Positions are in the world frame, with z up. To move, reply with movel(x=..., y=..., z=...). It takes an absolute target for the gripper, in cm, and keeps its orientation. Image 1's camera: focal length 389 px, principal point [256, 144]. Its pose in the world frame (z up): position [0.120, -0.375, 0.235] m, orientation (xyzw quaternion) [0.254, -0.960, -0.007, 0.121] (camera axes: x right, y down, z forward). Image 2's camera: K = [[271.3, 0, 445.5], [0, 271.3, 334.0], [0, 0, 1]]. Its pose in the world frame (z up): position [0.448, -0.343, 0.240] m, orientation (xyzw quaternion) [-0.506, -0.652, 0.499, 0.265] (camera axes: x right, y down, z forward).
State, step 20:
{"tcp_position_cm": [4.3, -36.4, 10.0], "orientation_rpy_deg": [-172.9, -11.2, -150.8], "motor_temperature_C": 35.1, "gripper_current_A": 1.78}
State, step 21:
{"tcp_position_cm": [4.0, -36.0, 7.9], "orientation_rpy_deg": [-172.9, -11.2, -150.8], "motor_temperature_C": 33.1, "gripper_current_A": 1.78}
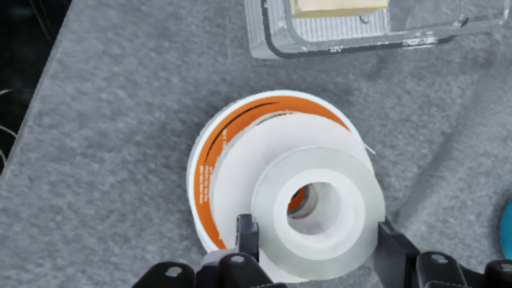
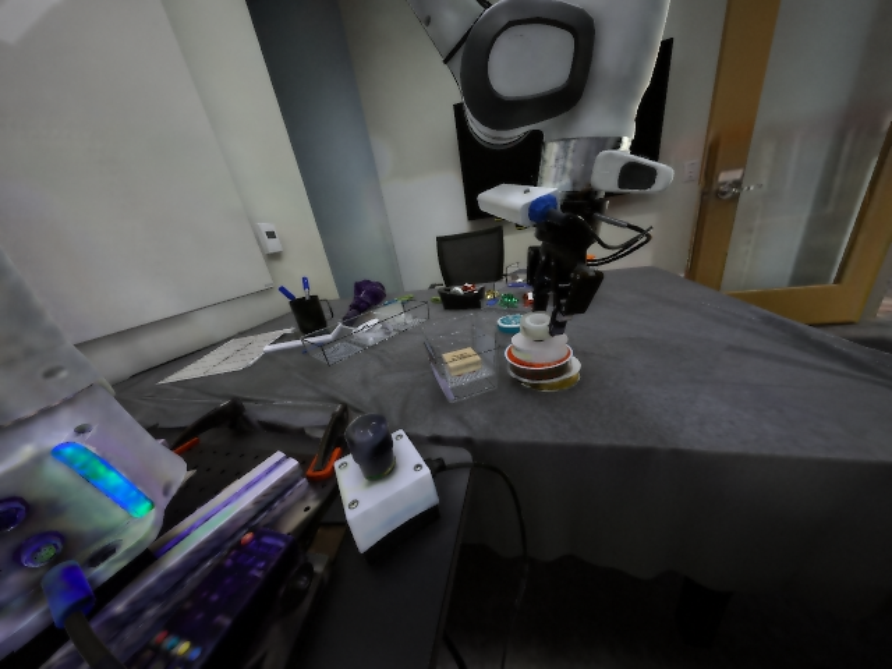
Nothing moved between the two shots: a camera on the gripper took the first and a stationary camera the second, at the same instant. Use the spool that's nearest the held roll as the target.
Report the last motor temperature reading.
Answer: 33.1 C
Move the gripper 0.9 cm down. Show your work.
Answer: Now at [4.0, -36.0, 7.9]
Move by [0.0, 0.0, -0.9]
x: 4.0 + 0.0 = 4.0
y: -36.0 + 0.0 = -36.0
z: 7.9 - 0.9 = 7.0
Answer: movel(x=4.0, y=-36.0, z=7.0)
